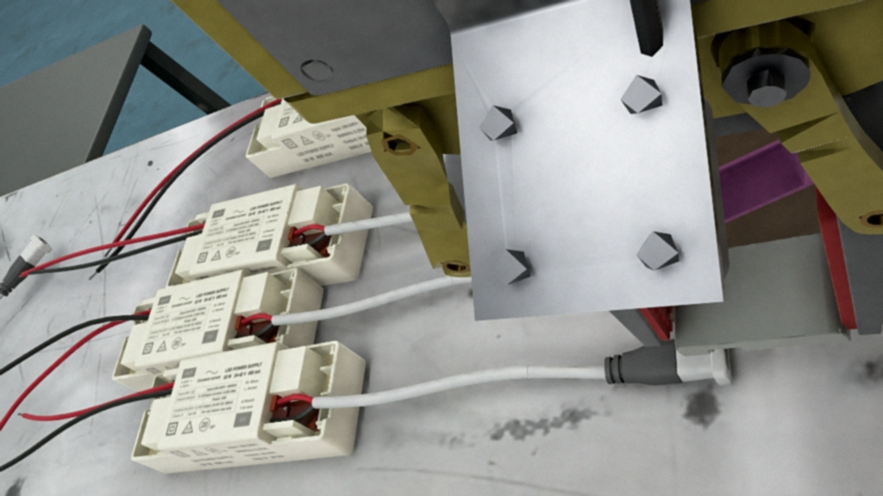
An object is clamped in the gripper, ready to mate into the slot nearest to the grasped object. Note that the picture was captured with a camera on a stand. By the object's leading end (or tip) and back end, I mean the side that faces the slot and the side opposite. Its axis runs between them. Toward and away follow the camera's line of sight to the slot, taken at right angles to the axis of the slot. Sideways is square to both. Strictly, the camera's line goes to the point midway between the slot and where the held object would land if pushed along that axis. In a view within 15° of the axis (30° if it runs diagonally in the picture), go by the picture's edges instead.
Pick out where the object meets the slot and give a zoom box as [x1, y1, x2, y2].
[543, 80, 883, 420]
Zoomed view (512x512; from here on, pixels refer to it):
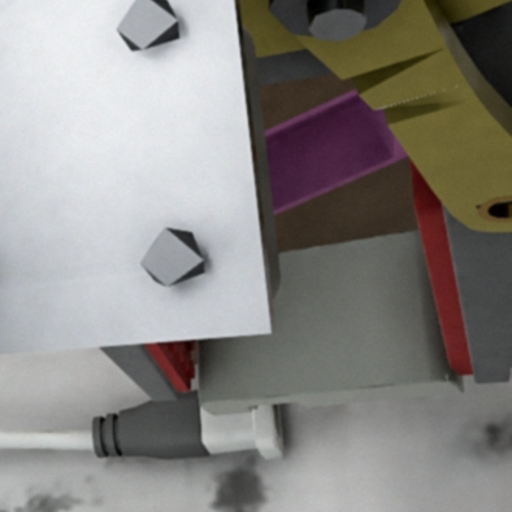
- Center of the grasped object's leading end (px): (321, 264)
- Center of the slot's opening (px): (274, 172)
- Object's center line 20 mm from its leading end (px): (329, 377)
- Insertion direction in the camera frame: [-0.15, -0.77, 0.63]
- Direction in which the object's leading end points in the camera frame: [0.07, -0.93, 0.36]
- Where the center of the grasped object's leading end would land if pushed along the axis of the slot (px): (274, 171)
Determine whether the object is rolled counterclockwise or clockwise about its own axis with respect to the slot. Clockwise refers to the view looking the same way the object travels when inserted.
Counterclockwise
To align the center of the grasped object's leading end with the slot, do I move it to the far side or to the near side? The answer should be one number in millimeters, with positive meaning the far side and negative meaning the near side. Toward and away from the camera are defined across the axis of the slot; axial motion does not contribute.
+0.5
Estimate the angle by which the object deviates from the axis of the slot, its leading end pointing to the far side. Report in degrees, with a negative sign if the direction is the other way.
-10
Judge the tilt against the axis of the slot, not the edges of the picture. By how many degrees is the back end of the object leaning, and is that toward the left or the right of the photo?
20°, toward the left.
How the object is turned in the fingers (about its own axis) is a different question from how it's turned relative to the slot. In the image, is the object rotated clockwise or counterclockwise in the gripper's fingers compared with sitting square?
counterclockwise
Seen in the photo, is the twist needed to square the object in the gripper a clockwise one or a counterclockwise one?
It's a clockwise twist.
